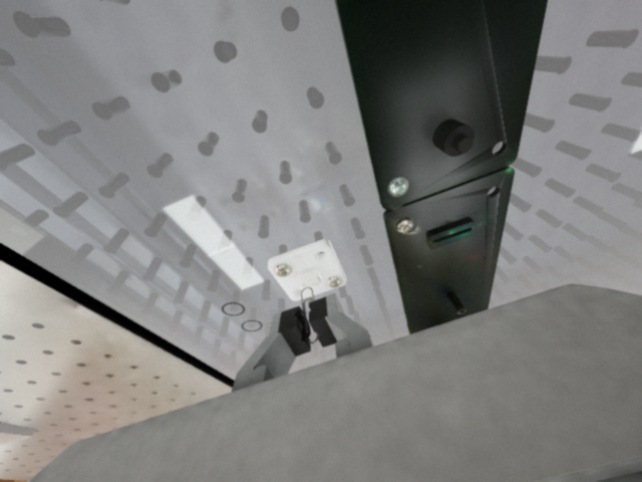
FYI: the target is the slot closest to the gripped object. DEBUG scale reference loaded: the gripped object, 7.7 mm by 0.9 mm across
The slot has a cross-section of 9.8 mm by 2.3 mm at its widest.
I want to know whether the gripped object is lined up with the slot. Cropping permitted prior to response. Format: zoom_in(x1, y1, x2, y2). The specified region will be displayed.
zoom_in(270, 250, 380, 360)
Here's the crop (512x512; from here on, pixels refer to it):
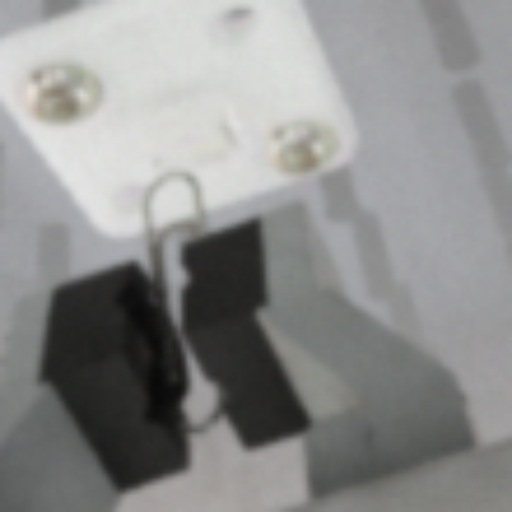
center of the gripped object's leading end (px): (168, 173)
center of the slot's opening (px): (191, 153)
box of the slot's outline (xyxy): [153, 136, 229, 170]
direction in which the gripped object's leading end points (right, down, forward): [-0.16, -0.65, 0.75]
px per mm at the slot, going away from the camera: 5.0
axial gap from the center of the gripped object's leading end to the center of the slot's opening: 2.5 mm
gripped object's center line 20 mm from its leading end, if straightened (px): (183, 309)
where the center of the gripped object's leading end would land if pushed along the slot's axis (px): (166, 158)
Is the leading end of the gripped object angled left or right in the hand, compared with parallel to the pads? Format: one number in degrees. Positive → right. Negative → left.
0
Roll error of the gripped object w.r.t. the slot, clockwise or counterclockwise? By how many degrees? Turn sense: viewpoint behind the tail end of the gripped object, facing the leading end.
Unclear from this view: probably between 14° clockwise and 15° counterclockwise. A closer look or another angle would help.
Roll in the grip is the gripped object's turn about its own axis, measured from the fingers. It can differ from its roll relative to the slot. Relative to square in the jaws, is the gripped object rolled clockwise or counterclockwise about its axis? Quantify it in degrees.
Hard to tell from this view: probably between 11° clockwise and 17° counterclockwise. I'd look again from closer, or from another side.
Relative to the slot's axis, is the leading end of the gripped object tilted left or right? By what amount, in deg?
1° left
